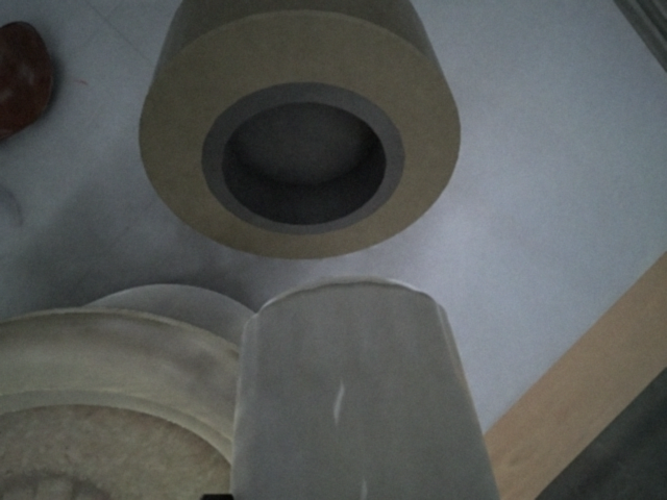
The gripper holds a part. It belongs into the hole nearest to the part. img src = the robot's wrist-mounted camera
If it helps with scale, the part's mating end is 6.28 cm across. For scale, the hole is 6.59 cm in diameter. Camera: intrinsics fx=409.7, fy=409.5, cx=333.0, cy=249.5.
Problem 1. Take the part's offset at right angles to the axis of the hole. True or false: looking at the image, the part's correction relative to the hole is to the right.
False
